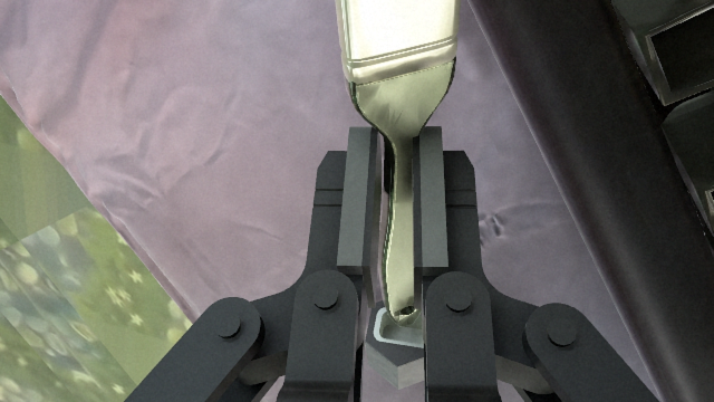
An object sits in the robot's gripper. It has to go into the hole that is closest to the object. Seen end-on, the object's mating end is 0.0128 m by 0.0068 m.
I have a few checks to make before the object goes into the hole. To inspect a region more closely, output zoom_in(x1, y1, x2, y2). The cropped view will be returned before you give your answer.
zoom_in(330, 220, 470, 360)
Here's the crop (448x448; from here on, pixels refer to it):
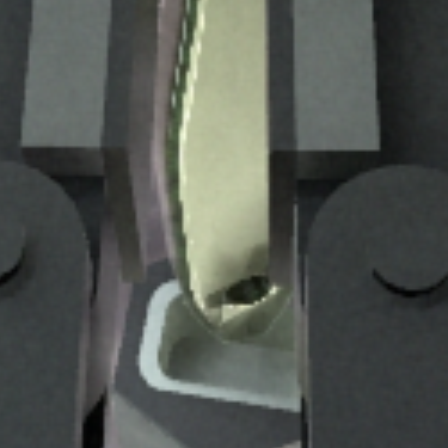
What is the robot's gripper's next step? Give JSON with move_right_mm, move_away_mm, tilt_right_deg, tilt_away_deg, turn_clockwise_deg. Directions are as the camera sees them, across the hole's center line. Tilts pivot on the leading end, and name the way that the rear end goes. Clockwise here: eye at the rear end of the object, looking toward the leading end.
{"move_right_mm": -0.2, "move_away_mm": -2.0, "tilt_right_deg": 0, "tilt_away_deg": -5, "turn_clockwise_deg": 28}
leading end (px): (238, 317)
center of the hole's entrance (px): (237, 344)
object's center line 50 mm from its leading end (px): (231, 29)
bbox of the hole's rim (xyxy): [153, 289, 319, 401]
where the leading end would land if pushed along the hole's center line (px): (238, 327)
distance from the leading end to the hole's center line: 2.0 mm
